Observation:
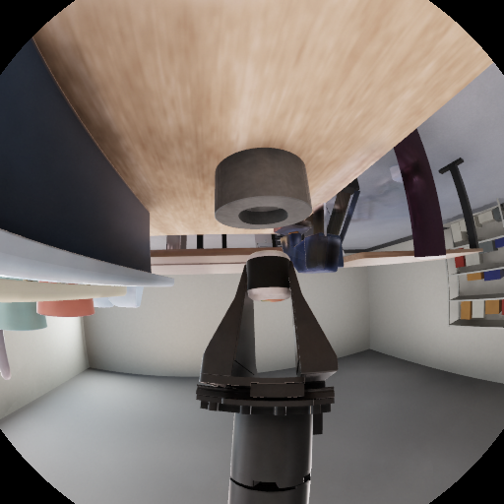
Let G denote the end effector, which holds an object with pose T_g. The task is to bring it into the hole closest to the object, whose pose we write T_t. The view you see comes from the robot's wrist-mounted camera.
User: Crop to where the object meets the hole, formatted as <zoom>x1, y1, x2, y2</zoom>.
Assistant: <zoom>190, 200, 350, 360</zoom>
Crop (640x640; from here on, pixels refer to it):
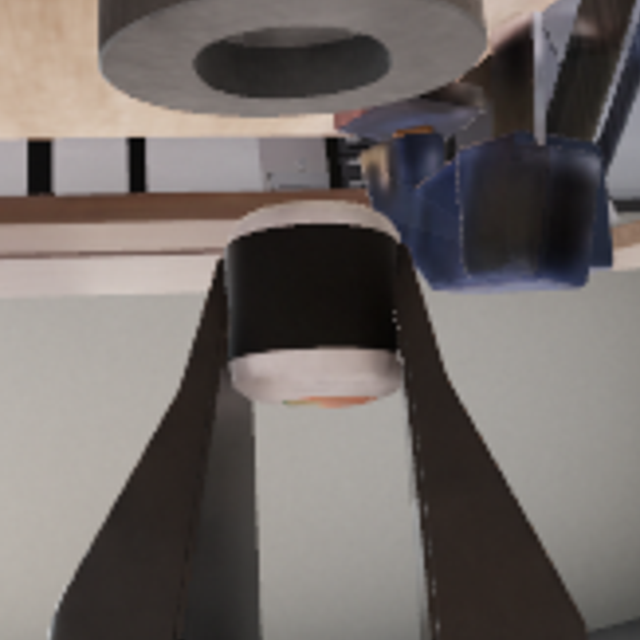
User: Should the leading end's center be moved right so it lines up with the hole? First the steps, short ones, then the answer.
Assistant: Leading end at [313, 220], hole at [293, 66]
Gap along the axis ≈ 26.9 mm
Pushed straight in, it lands at [305, 84]
Its miss has a component of 10.0 px right
Scale that way ≈ 5.27 px/mm
Offset = 10.0 / 5.27 = 1.9 mm
So: no
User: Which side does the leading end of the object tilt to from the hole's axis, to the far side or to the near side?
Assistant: far side
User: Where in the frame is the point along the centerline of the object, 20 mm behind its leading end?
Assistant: [318, 323]
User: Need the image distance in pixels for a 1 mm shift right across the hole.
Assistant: 5.5
